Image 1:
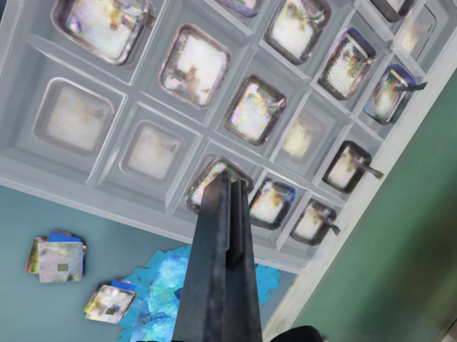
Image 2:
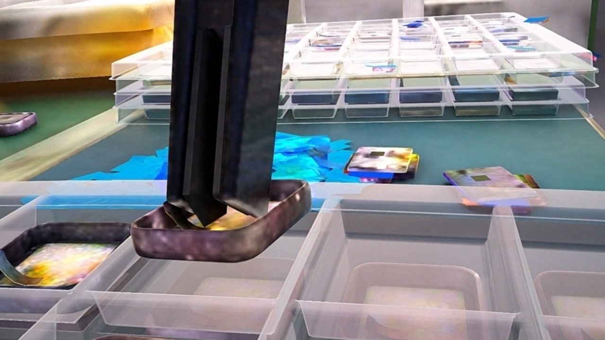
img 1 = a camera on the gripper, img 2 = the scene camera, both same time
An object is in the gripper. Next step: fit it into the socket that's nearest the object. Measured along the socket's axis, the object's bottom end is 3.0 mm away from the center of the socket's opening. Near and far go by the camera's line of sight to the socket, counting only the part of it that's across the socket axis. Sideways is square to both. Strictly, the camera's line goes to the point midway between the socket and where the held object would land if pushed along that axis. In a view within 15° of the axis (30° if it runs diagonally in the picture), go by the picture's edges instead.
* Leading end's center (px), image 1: [218, 188]
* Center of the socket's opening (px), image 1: [219, 190]
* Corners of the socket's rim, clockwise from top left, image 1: [211, 138], [264, 166], [226, 234], [171, 215]
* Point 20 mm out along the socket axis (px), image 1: [225, 200]
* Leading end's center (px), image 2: [228, 231]
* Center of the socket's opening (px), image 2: [222, 238]
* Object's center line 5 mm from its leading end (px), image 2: [226, 215]
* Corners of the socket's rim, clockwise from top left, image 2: [87, 289], [186, 196], [324, 199], [275, 301]
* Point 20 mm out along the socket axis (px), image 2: [215, 174]
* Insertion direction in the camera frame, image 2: [0.05, 0.95, 0.32]
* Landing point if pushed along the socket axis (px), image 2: [229, 240]
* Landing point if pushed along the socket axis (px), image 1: [217, 187]
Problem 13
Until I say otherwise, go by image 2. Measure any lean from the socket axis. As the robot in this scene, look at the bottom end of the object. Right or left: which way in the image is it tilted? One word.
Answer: right
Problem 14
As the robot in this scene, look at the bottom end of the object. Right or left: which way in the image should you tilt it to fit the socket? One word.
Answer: left
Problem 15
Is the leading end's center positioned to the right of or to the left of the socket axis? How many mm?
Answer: 2.1 mm right
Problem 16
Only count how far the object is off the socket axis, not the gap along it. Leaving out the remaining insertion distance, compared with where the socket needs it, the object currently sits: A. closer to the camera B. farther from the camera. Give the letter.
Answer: A
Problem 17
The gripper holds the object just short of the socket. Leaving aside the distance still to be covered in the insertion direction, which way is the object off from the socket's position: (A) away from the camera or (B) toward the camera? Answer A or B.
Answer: B
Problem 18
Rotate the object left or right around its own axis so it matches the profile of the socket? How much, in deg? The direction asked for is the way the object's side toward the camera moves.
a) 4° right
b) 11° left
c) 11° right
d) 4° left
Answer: c
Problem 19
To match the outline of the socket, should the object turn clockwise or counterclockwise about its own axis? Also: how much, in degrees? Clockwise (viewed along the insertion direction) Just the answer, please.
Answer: 11° counterclockwise
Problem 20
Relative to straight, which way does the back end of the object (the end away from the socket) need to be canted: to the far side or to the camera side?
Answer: Camera side
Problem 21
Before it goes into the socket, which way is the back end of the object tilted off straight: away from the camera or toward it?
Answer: The back end is tilted 5° away from the camera.
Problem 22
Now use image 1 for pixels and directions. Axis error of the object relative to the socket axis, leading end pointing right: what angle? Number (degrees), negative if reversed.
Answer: 0
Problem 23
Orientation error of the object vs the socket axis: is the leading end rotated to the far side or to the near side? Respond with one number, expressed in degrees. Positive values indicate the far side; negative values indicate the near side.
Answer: -6
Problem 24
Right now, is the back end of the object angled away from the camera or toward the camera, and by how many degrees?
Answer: Away from the camera, 6 degrees
